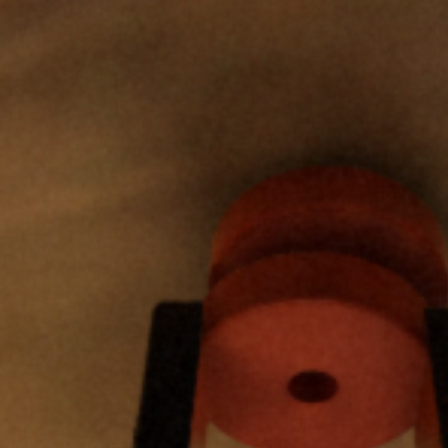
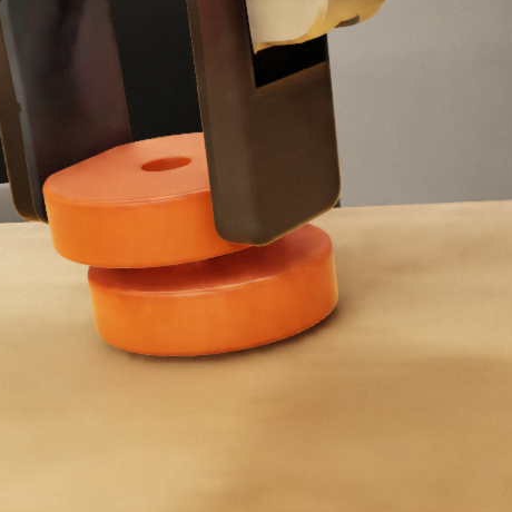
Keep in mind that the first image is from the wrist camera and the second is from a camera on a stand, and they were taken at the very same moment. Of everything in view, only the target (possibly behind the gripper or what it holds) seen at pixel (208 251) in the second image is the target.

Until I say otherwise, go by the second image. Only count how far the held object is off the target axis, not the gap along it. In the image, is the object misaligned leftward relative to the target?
Yes
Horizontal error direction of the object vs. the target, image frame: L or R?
L
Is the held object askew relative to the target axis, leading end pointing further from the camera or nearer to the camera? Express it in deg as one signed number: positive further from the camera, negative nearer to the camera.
1
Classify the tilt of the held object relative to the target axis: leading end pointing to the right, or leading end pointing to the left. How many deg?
right, 1 deg
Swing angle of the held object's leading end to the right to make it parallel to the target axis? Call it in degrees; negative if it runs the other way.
-1
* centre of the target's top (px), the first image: (328, 297)
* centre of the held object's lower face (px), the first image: (313, 335)
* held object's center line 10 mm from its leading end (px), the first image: (313, 386)
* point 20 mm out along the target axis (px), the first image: (329, 398)
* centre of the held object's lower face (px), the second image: (177, 229)
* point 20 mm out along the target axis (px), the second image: (190, 120)
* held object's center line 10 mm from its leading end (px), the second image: (167, 164)
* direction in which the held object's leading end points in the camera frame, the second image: [0.14, 0.93, 0.35]
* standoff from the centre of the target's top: 4.4 mm
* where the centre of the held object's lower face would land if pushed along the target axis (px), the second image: (182, 258)
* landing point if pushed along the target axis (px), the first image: (313, 314)
